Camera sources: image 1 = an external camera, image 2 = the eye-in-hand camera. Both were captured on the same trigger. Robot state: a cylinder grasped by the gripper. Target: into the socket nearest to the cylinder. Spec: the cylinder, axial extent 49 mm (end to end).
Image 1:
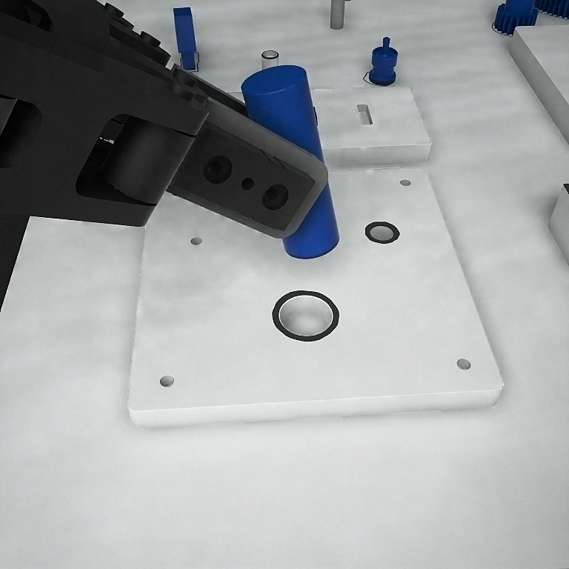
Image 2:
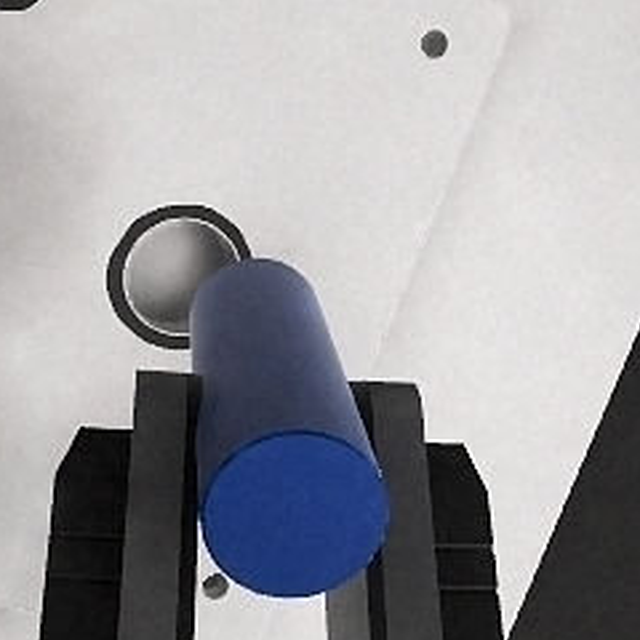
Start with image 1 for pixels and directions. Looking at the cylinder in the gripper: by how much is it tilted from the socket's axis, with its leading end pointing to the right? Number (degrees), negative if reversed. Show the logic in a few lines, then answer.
Leading end at (312, 242)
30 mm back along its center line: (289, 149)
If it were straight, that would be at (315, 154)
The difference has a component of 26.1 px to the left
At about 3.94 px/mm, that's 26.1 / 3.94 = 6.6 mm
Its tail end leans asin(6.6 / 30) = 13° that way, so its leading end points to the right
Final answer: 13
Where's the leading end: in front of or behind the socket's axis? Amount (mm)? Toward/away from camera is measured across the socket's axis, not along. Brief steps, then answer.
Image 1: leading end at (312, 242), socket at (305, 315)
Image 2: leading end at (255, 319), socket at (183, 277)
Let g be the gap along the axis, d the offset away from image 1's camera, and s the offset to the right in image 1
s ≈ 1.0 mm
In image 1 it looks 20.5 mm out along the axis: 0.66 g + 0.75 d = 20.5
In image 2 it looks 10.0 mm out along the axis: 0.27 g - 0.95 d - 0.16 s = 10.0
Solving: g = 32.7 mm, d = -1.4 mm
Final answer: 1.4 mm in front
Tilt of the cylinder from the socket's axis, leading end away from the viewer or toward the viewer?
Toward
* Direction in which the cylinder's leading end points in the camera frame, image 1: [0.21, 0.76, 0.62]
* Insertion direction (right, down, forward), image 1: [0.00, 0.70, 0.72]
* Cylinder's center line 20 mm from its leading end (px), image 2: (268, 384)
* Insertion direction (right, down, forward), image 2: [-0.27, -0.19, 0.94]
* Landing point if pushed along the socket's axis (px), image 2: (195, 276)
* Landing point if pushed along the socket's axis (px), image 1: (308, 318)
